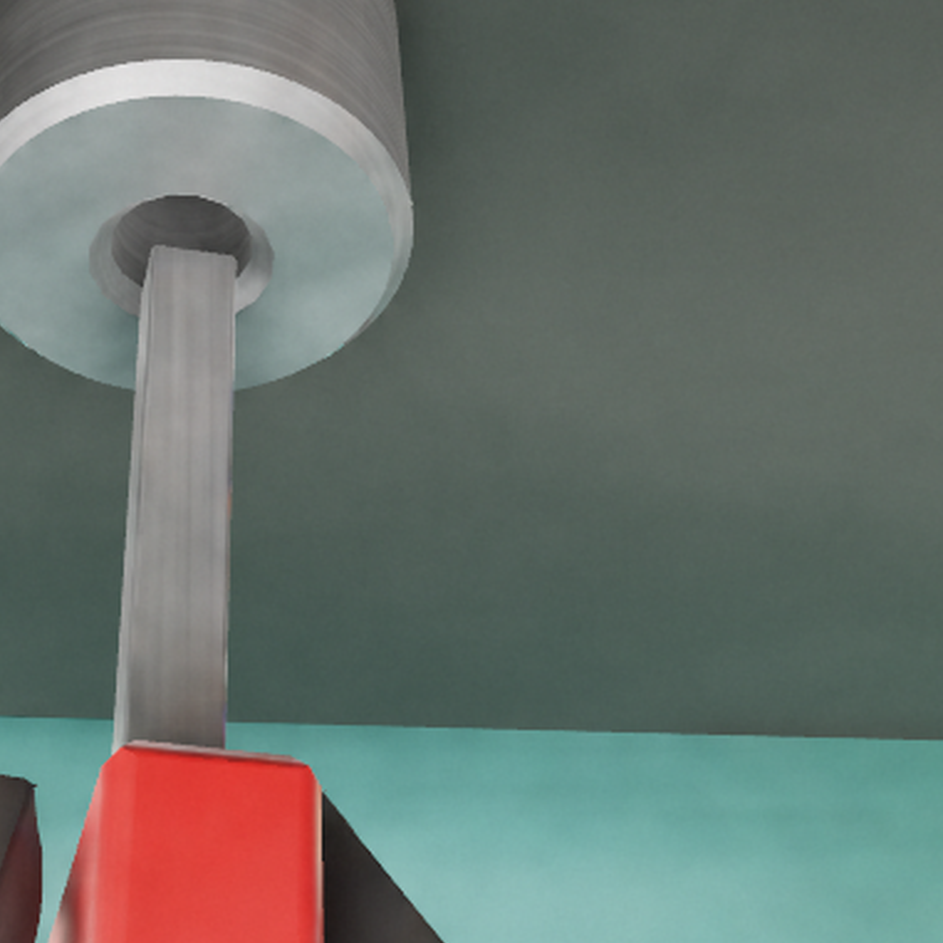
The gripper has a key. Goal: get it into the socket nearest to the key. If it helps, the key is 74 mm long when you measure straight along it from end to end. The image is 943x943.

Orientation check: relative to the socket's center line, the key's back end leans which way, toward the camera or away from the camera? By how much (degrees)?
1 degree away
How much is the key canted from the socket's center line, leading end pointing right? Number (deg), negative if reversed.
+1
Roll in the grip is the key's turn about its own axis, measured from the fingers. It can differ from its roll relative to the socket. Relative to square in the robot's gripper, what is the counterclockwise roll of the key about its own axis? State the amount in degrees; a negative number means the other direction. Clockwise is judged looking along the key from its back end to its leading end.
-9
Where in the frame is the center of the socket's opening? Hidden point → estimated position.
(181, 262)
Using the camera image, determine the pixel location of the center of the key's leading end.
(188, 274)
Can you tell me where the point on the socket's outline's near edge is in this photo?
(182, 198)
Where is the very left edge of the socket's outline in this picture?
(94, 260)
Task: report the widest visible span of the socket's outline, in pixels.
172
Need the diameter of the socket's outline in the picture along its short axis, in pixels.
121
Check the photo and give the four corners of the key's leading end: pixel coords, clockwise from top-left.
(152, 240), (237, 251), (221, 307), (140, 296)
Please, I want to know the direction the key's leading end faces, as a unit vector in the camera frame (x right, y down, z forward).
[0.04, -0.87, 0.50]
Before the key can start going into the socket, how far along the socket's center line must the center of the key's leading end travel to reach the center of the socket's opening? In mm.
1.2 mm
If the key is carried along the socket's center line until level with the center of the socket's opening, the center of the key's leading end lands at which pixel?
(188, 265)
